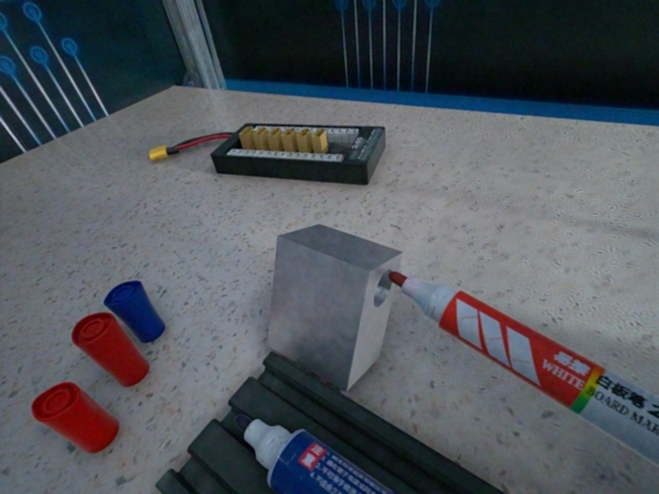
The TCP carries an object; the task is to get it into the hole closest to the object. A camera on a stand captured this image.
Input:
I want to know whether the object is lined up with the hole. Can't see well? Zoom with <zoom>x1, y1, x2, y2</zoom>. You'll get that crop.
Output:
<zoom>340, 200, 540, 400</zoom>
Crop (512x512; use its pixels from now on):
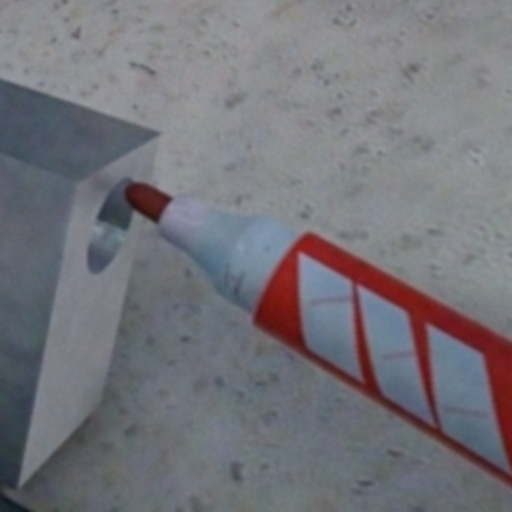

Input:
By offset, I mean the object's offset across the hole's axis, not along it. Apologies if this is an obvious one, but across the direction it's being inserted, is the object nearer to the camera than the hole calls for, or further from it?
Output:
nearer

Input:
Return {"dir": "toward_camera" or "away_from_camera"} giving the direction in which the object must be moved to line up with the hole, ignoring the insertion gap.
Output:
{"dir": "away_from_camera"}

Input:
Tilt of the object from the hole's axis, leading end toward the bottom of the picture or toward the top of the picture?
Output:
up

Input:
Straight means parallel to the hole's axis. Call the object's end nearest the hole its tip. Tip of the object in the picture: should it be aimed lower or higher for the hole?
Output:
lower

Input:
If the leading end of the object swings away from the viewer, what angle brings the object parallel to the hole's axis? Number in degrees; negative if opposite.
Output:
-4

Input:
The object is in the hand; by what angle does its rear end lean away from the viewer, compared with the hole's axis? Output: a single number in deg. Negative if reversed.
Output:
-4

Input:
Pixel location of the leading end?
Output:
[125, 188]

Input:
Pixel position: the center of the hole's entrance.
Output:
[112, 225]

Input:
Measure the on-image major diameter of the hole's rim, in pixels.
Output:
103

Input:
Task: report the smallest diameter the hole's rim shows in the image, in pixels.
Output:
34

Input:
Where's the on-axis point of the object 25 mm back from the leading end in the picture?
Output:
[274, 274]

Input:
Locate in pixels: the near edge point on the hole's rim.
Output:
[95, 220]

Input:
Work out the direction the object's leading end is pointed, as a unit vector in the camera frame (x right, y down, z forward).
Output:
[-0.72, -0.43, 0.55]

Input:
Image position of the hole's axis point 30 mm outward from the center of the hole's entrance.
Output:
[303, 302]

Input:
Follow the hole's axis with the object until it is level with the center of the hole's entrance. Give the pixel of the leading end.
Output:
[117, 184]

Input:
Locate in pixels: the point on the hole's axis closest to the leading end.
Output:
[120, 229]
